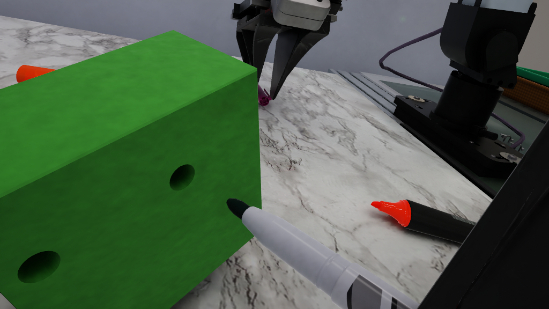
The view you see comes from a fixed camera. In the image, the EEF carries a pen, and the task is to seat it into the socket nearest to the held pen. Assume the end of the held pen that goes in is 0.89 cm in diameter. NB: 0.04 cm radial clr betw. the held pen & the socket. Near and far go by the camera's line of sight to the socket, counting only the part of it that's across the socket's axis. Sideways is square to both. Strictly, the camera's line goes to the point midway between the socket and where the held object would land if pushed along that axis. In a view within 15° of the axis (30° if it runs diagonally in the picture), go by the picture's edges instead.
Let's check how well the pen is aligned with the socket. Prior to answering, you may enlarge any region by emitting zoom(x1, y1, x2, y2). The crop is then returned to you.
zoom(120, 60, 330, 270)
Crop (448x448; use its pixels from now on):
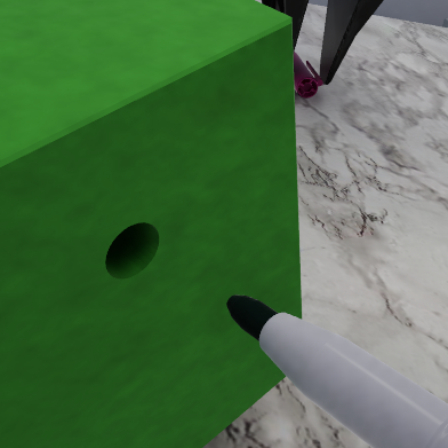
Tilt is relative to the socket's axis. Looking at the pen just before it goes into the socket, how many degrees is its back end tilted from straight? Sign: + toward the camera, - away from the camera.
+3°
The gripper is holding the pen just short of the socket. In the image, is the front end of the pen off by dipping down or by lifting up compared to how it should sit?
down
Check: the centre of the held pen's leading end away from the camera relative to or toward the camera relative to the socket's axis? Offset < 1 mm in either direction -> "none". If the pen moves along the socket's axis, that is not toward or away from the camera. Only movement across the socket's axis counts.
Toward
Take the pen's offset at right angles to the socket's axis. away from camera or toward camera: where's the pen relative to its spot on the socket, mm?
toward camera, 2.6 mm
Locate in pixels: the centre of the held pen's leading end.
[229, 299]
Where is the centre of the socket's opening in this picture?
[133, 251]
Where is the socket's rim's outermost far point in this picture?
[149, 263]
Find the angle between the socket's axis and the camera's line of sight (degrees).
49°
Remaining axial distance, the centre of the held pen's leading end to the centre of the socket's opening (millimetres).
20.8 mm
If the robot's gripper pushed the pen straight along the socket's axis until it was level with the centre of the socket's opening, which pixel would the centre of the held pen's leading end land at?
[137, 228]
